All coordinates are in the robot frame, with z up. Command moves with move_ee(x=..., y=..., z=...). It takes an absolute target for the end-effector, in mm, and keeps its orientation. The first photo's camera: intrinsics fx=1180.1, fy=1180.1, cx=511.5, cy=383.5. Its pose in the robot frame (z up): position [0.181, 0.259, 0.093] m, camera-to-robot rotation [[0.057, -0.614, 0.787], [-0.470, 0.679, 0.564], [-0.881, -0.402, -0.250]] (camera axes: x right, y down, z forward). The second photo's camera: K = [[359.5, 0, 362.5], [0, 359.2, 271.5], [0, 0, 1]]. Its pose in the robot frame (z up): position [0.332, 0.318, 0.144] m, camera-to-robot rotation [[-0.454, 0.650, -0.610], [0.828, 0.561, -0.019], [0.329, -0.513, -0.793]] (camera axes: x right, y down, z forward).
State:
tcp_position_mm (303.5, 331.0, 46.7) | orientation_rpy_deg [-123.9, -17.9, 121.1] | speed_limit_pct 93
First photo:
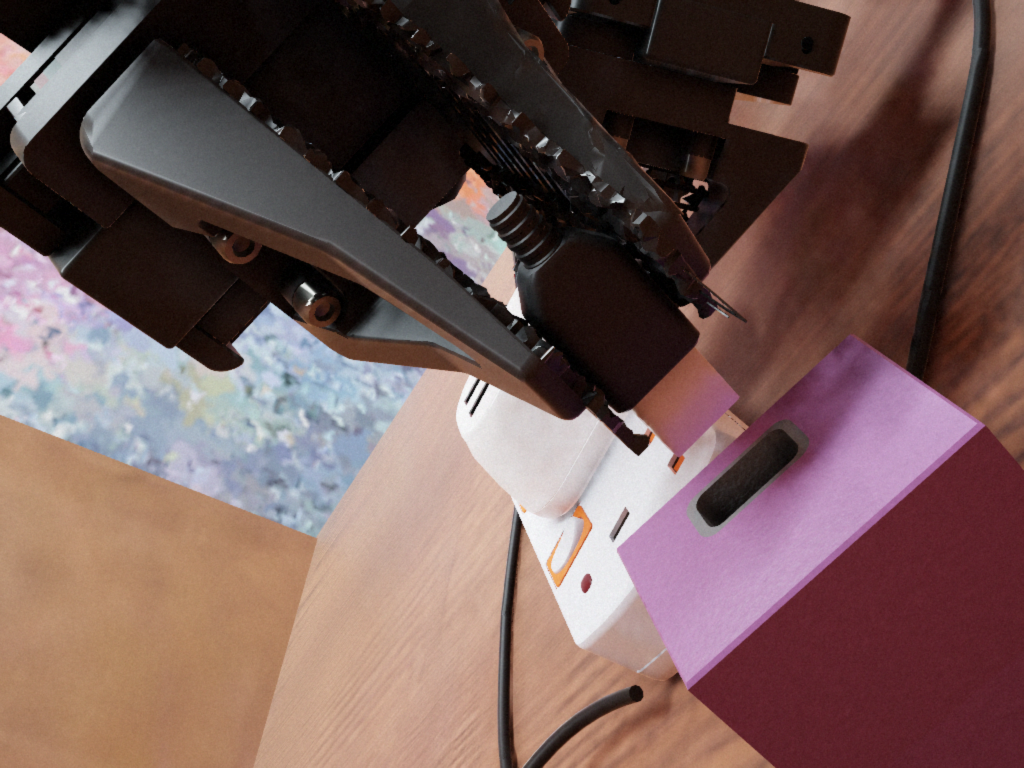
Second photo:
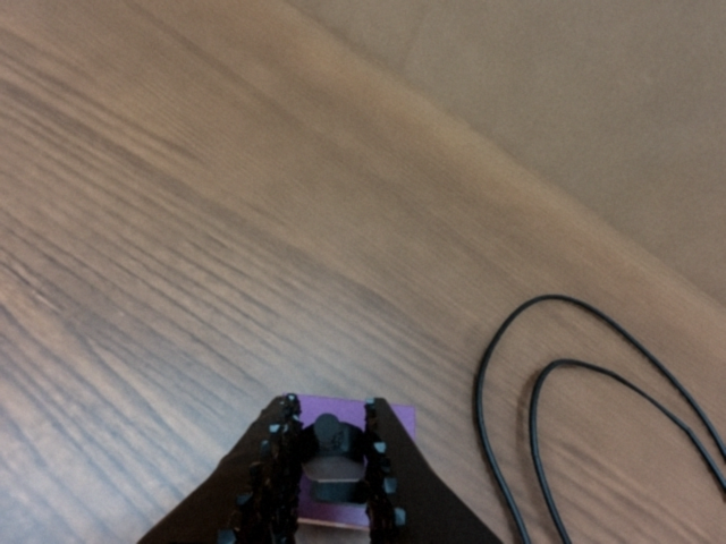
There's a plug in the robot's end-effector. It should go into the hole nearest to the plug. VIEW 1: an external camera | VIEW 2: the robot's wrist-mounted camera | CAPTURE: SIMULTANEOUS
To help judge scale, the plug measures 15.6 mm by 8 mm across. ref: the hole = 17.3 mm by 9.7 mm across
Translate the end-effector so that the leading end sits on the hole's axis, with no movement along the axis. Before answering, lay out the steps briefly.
Now at (303.5, 331.0, 46.7)
Move by (0.8, 1.5, 0.4)
x: 303.5 + 0.8 = 304.3
y: 331.0 + 1.5 = 332.5
z: 46.7 + 0.4 = 47.1
Answer: move_ee(x=304.3, y=332.5, z=47.1)
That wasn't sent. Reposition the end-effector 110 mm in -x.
move_ee(x=193.5, y=331.0, z=46.7)
